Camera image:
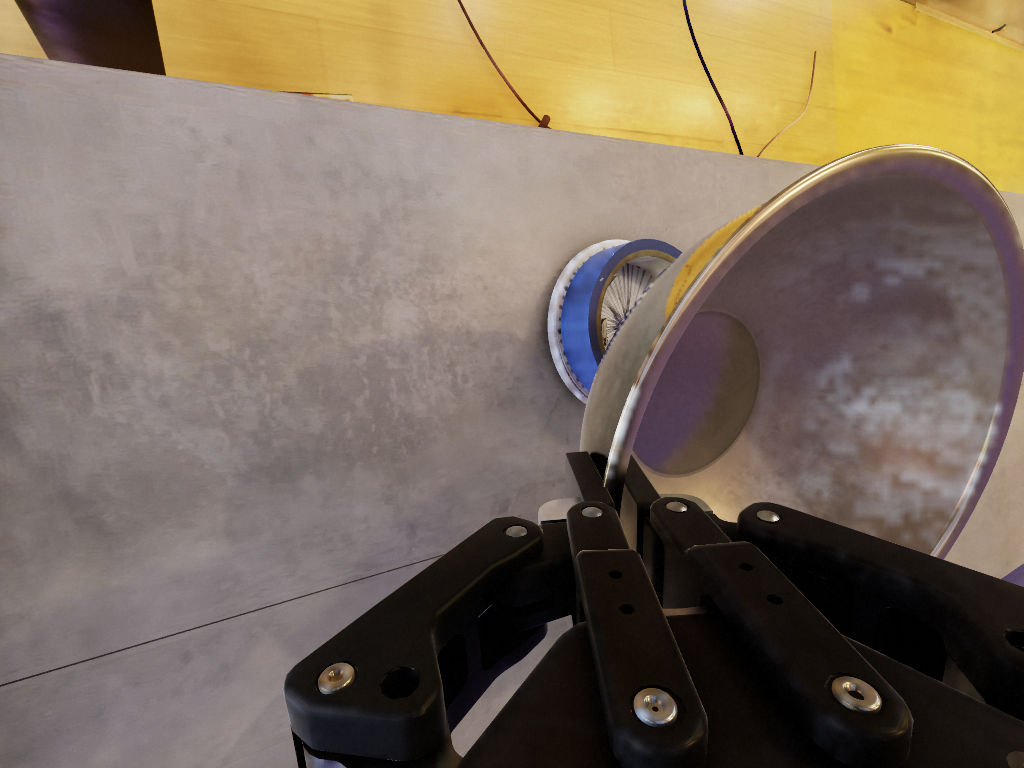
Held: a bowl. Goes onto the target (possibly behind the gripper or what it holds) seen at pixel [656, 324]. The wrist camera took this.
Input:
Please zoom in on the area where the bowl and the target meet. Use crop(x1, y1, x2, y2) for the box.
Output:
crop(430, 110, 1000, 680)
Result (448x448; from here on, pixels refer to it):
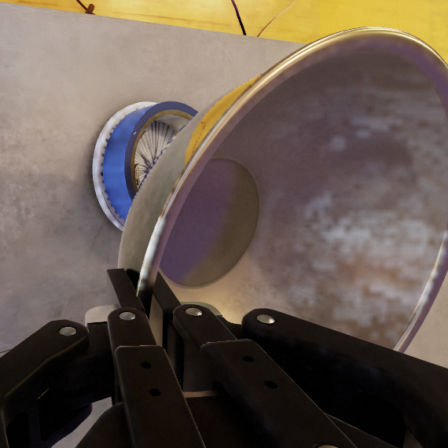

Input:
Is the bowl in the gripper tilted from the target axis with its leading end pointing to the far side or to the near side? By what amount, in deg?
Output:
far side, 5.2°

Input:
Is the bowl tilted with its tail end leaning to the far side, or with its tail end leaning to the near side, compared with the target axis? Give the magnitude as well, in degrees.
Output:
near side, 5.2°

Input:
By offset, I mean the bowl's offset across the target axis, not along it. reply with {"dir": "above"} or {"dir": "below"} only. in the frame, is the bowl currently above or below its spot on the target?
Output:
{"dir": "below"}

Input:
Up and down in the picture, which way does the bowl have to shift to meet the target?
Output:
Up

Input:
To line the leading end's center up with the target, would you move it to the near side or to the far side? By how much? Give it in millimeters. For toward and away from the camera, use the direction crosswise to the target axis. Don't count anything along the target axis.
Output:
far side, 20.3 mm

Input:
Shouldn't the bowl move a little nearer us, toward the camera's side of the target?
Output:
No

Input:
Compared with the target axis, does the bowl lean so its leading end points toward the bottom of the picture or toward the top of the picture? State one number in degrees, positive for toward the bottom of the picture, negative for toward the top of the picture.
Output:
-14.0

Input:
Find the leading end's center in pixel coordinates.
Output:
(207, 224)

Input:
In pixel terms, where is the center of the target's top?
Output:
(178, 168)

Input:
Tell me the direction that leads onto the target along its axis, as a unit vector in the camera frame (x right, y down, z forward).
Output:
[-0.49, -0.03, 0.87]

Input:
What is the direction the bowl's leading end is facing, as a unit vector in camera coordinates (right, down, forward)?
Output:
[-0.40, -0.28, 0.87]

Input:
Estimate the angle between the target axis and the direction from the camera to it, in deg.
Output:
44.6°

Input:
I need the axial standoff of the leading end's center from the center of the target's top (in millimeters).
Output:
45.0 mm

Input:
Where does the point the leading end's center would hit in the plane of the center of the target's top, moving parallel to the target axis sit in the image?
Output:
(156, 220)
